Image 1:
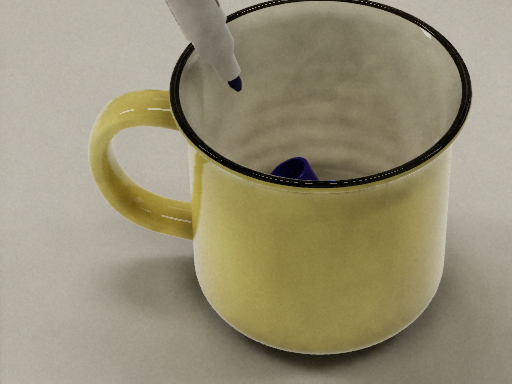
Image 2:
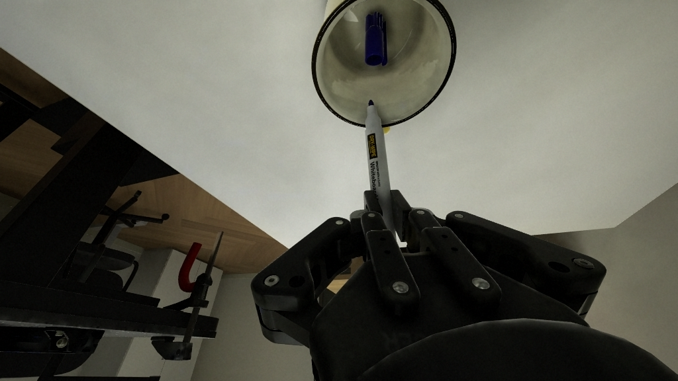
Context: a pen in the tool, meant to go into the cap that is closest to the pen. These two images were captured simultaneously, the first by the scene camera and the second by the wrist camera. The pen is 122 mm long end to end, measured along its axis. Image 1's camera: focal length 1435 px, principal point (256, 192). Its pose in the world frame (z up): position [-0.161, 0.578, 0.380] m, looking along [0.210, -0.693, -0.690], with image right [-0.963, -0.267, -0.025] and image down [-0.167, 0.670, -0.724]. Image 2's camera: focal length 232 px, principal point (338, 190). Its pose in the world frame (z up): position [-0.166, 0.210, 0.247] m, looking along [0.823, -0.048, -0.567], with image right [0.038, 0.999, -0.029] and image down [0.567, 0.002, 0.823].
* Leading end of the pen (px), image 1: (239, 90)
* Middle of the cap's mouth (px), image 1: (287, 172)
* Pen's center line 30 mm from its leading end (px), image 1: (202, 22)
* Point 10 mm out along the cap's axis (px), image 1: (273, 150)
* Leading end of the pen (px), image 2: (370, 99)
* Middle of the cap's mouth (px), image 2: (374, 60)
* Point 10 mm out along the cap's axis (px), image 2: (374, 71)
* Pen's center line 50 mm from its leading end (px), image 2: (376, 156)
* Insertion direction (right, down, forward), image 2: [0.01, -1.00, 0.10]
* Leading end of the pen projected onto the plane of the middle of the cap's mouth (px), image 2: (370, 60)
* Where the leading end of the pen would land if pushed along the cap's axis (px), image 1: (289, 166)
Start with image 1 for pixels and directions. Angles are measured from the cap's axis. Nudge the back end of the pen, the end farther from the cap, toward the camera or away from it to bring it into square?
Away from it
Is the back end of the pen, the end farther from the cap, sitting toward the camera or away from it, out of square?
Toward the camera
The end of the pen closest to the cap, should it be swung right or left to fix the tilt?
It should be swung right.
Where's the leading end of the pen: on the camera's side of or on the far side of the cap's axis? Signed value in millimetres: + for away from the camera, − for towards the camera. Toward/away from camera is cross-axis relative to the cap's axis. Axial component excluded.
2.8
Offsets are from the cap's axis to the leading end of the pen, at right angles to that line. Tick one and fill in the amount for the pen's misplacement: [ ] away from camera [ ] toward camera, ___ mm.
Away from camera, 2.8 mm
